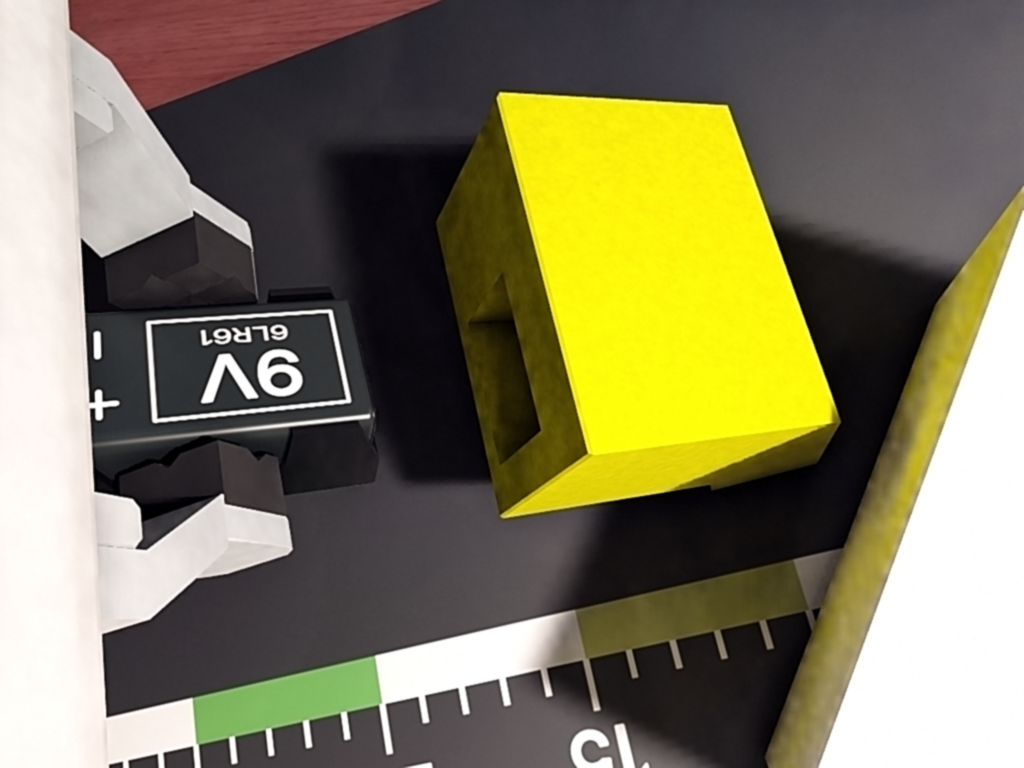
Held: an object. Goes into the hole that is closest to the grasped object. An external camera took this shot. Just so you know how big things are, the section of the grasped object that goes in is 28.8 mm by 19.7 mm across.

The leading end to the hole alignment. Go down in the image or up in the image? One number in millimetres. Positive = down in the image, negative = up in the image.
-0.4

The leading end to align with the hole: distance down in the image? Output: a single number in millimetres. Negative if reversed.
-0.4

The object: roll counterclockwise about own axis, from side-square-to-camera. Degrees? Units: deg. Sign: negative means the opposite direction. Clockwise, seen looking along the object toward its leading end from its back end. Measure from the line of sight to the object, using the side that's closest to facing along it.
34

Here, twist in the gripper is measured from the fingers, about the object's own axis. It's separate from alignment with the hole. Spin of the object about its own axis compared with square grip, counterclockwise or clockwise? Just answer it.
counterclockwise

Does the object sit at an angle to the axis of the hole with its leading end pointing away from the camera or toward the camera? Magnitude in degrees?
3° toward

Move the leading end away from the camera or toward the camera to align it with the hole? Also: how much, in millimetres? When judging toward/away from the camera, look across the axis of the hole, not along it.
0.3 mm away

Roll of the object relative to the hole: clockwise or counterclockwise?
counterclockwise
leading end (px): (365, 385)
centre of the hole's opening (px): (501, 371)
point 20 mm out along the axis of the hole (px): (397, 380)
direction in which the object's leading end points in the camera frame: [0.93, -0.09, 0.35]
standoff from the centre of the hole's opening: 26.0 mm
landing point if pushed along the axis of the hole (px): (502, 374)
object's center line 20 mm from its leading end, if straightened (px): (246, 396)
